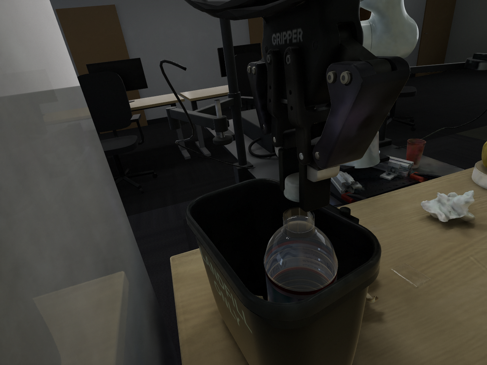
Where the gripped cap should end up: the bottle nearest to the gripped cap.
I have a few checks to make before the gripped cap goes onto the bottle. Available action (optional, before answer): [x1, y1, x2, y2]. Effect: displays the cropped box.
[260, 150, 360, 250]
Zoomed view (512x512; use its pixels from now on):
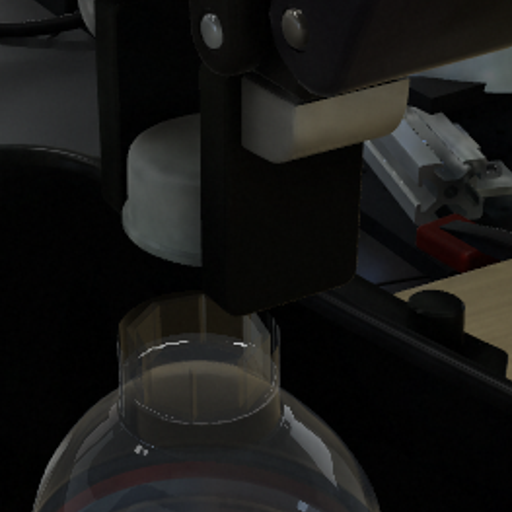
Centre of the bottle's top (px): (197, 331)
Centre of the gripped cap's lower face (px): (219, 219)
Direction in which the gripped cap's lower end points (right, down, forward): [0.10, 0.89, 0.44]
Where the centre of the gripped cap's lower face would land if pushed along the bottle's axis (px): (221, 326)

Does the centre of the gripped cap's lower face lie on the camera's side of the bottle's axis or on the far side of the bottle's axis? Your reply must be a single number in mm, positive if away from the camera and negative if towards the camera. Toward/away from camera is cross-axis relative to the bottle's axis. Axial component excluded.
+1.3

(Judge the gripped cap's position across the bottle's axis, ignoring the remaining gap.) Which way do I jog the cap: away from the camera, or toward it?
toward

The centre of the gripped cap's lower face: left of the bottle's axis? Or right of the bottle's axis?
Right
